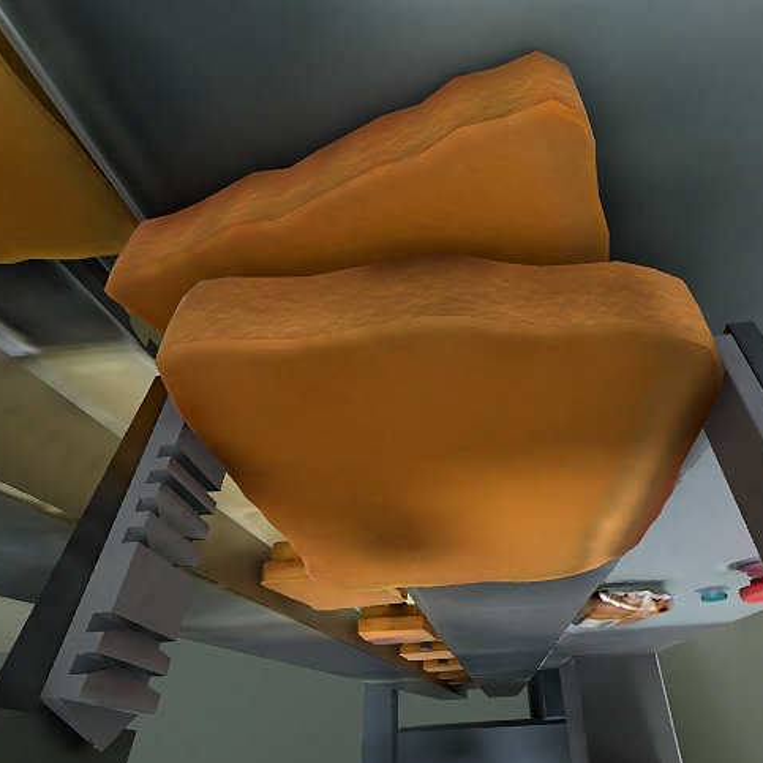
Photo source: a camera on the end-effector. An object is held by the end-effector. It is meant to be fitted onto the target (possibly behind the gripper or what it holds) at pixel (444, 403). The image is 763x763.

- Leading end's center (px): (462,452)
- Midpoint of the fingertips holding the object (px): (450,382)
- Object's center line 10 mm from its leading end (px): (464,495)
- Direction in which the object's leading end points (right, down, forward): [-0.05, -0.84, 0.54]
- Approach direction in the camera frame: [-0.05, -0.87, 0.49]
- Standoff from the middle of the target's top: 5.8 mm
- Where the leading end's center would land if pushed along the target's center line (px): (460,429)
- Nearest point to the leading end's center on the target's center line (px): (445,428)

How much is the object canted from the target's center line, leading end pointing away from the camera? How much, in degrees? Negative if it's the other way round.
4

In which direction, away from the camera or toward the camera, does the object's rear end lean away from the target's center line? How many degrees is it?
Toward, 4 degrees

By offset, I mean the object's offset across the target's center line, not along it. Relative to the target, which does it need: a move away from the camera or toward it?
toward

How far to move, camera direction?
9.6 mm toward the camera.
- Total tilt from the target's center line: 4 degrees
